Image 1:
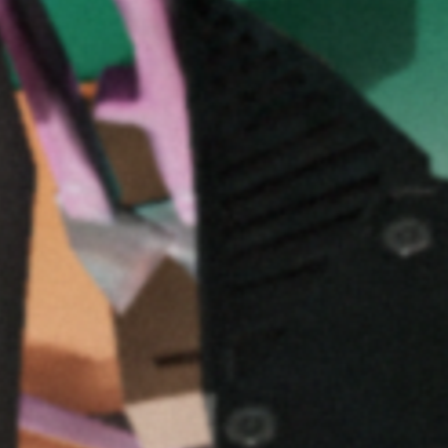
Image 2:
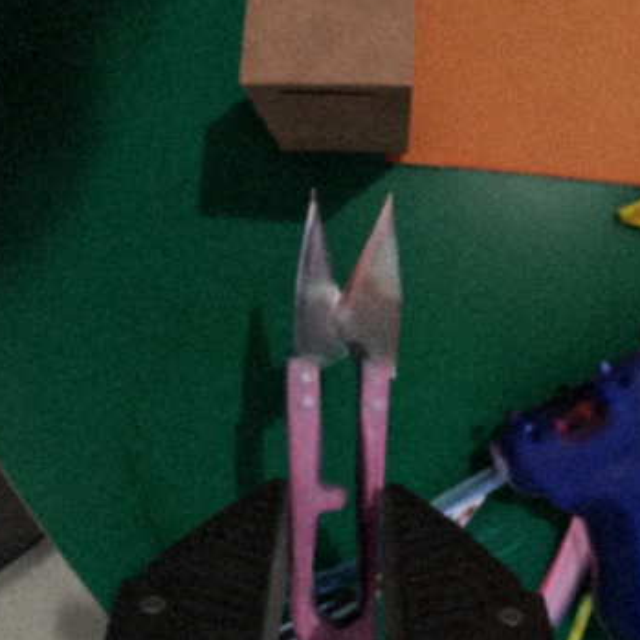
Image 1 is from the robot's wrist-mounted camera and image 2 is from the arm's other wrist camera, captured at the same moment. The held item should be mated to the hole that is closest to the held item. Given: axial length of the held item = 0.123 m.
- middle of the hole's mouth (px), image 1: (225, 353)
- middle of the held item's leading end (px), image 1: (174, 312)
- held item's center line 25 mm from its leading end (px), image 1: (154, 253)
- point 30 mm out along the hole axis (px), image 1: (208, 291)
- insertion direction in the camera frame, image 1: [0.16, 0.50, 0.85]
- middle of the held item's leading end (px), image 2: (352, 189)
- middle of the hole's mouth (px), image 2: (331, 92)
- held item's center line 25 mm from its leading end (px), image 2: (348, 289)
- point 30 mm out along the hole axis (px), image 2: (325, 205)
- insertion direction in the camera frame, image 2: [0.04, -1.00, 0.05]
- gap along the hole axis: 25.9 mm
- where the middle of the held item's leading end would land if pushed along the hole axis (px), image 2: (356, 91)
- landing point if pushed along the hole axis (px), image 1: (191, 364)
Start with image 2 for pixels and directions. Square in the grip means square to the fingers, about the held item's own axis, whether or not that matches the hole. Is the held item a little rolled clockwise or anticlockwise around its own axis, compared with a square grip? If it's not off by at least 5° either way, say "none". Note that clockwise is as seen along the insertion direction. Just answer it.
clockwise
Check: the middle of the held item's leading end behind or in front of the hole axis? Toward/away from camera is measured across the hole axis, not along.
in front
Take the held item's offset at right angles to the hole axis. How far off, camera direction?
1.6 mm too close to the camera.
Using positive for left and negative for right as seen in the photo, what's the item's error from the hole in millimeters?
-6.6 mm
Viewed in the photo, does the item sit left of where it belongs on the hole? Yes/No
No
